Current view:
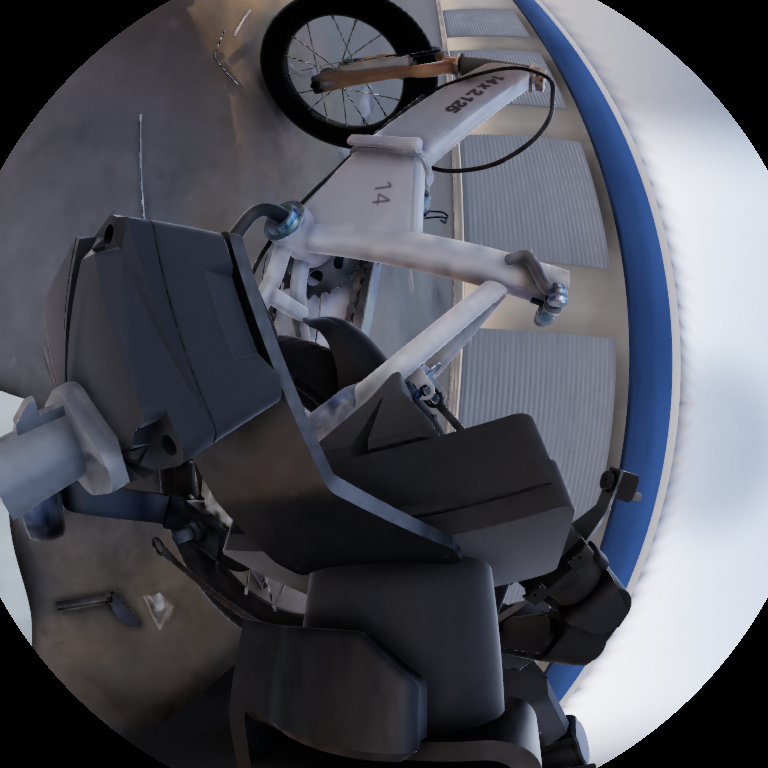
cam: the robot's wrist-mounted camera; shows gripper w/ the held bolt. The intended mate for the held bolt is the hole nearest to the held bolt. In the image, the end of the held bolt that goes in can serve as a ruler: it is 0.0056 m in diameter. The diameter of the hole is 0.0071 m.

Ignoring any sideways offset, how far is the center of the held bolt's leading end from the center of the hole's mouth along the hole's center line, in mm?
Hard to tell from nearly end-on: probably 0 to 10 mm. A side view would settle it.
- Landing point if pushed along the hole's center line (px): (418, 394)
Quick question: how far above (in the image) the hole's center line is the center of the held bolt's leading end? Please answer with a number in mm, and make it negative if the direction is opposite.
-2.5
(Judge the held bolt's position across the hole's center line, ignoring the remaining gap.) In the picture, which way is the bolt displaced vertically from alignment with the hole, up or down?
Down
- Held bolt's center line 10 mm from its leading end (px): (411, 392)
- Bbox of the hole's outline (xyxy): [419, 384, 430, 396]
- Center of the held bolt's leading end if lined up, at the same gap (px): (424, 390)
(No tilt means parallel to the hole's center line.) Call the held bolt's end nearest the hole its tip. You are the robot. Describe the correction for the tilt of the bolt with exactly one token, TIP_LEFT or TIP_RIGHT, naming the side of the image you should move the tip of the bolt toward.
TIP_LEFT
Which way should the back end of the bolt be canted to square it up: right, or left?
It should be canted right.
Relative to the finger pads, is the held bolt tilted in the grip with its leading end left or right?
Right
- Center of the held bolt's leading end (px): (417, 394)
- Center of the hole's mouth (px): (424, 390)
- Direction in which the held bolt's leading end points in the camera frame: [0.45, 0.12, 0.89]
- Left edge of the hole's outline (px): (419, 390)
